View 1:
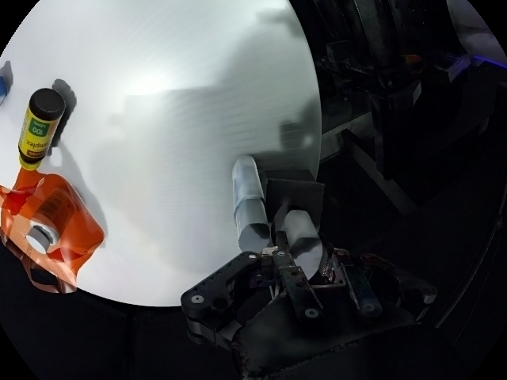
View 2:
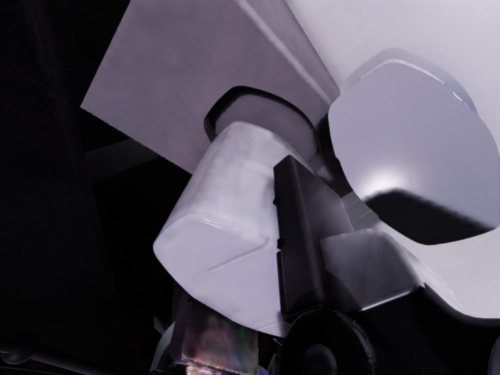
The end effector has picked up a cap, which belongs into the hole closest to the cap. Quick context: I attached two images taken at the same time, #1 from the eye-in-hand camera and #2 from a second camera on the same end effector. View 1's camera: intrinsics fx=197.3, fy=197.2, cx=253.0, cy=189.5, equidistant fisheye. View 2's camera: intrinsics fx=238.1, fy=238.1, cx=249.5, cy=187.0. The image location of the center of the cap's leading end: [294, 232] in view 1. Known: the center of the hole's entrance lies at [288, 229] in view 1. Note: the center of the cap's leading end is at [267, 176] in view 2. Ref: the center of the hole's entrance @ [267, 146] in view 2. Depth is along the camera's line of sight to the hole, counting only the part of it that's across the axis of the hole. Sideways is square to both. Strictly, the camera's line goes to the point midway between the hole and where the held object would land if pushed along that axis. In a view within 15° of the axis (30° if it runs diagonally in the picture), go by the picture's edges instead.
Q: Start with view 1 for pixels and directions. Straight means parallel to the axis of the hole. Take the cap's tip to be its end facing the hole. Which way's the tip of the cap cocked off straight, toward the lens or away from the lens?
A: Toward
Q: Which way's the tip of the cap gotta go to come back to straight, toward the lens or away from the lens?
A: Away
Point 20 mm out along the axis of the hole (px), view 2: [272, 179]
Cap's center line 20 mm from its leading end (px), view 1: [298, 243]
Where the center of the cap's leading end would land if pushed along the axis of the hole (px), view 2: [264, 155]
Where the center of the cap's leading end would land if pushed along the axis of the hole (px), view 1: [292, 228]
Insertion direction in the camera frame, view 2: [-0.03, -0.68, 0.73]
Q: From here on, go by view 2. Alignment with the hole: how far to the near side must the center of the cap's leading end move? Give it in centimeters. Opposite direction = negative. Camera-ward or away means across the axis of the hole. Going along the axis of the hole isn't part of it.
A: 0.43
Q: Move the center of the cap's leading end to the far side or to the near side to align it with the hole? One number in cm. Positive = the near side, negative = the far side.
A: 0.43
